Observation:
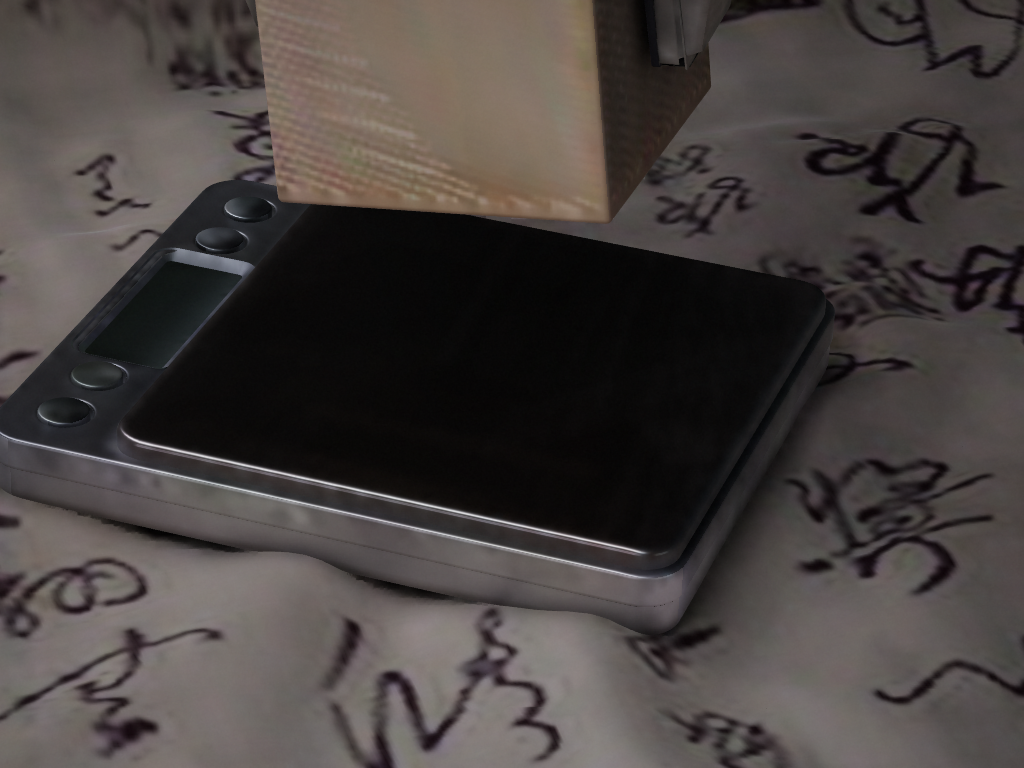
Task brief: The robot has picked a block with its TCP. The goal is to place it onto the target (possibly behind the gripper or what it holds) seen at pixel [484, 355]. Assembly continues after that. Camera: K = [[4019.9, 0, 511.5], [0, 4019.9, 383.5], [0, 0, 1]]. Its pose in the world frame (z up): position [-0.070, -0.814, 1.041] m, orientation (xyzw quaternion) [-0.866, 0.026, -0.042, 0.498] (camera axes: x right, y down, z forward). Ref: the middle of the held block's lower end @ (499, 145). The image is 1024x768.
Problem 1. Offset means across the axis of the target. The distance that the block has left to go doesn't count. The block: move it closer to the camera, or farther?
Closer
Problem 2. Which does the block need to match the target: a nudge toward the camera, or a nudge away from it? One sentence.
It needs a nudge toward the camera.
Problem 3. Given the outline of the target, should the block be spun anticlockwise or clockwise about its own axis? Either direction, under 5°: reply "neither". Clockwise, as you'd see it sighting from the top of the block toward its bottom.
neither
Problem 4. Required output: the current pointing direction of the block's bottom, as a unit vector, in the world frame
[0.12, -0.07, -0.99]
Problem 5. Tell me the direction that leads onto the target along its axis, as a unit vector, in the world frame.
[0.00, 0.00, -1.00]
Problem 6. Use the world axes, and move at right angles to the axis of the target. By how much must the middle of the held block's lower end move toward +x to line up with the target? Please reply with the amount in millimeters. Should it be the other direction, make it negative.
-1.5
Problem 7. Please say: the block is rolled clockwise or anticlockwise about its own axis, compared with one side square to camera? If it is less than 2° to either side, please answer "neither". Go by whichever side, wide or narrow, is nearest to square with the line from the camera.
Clockwise
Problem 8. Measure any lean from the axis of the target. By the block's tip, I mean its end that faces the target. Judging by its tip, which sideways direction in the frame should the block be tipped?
Left
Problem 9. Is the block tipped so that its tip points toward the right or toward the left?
Its tip points toward the right.
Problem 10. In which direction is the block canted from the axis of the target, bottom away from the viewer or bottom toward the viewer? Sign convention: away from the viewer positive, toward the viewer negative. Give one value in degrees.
-3
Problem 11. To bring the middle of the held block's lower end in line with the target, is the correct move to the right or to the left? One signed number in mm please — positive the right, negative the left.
-0.7
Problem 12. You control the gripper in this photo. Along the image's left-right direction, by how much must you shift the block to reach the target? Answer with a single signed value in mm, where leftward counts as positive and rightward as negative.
+0.7 mm
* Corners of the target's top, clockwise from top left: (325, 181), (835, 285), (671, 558), (105, 431)
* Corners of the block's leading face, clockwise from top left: (398, 71), (713, 89), (610, 226), (276, 203)
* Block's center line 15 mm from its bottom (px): (492, 64)
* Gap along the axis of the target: 37.8 mm
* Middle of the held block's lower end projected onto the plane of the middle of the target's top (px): (490, 335)
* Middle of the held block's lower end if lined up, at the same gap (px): (494, 164)
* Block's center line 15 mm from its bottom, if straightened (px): (503, 66)
